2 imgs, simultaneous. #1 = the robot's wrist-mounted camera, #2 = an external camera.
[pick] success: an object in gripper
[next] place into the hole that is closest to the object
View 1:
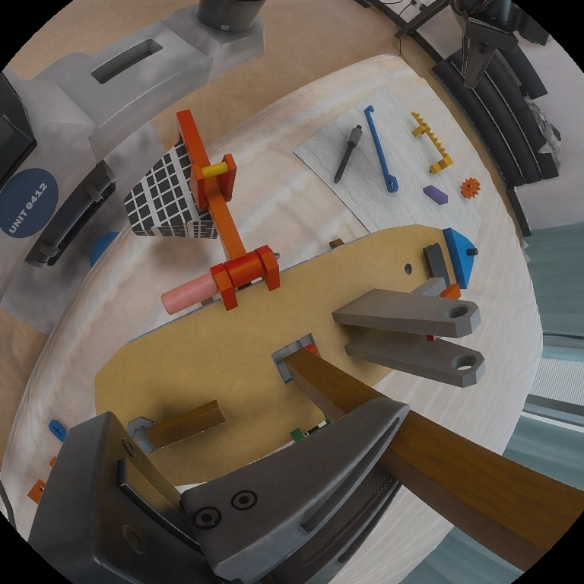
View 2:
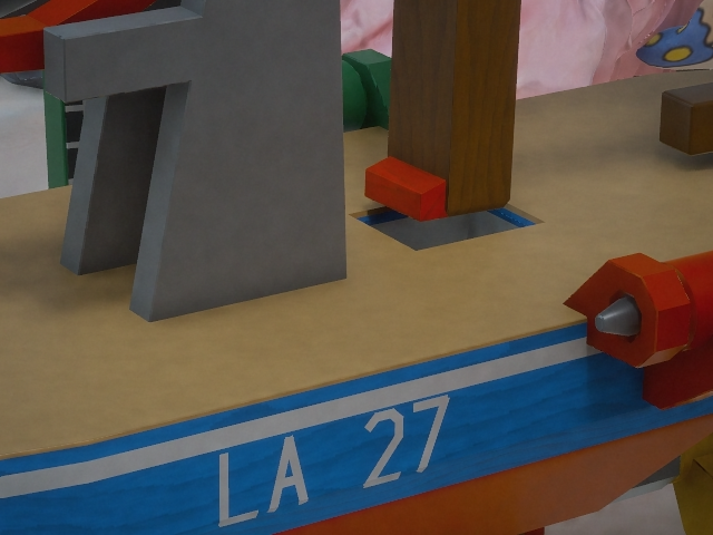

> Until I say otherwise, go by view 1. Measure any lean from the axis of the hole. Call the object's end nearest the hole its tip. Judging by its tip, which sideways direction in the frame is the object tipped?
Right
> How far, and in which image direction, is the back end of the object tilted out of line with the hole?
2° to the left
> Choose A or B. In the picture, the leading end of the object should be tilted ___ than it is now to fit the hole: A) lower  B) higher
A
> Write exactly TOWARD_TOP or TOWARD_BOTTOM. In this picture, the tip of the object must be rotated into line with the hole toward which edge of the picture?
TOWARD_BOTTOM
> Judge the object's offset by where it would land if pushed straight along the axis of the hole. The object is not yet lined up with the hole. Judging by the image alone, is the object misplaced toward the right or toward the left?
Toward the right
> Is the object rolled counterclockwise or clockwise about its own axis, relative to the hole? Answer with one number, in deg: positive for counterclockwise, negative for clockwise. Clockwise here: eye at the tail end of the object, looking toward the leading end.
1
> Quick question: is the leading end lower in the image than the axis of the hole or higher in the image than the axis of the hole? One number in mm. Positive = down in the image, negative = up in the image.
2.5
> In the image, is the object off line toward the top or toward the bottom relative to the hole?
Toward the bottom
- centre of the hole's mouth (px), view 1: (298, 358)
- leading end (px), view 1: (302, 363)
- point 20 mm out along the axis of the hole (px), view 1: (311, 366)
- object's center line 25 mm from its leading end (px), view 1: (318, 375)
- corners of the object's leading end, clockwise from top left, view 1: (282, 357), (310, 342), (321, 367), (294, 383)
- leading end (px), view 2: (435, 202)
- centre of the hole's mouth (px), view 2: (446, 218)
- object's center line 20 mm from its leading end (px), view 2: (439, 107)
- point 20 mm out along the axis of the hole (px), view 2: (449, 125)
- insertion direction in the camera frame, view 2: [-0.01, 0.93, 0.36]
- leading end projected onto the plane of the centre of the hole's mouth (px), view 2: (434, 214)
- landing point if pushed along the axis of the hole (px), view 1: (300, 362)
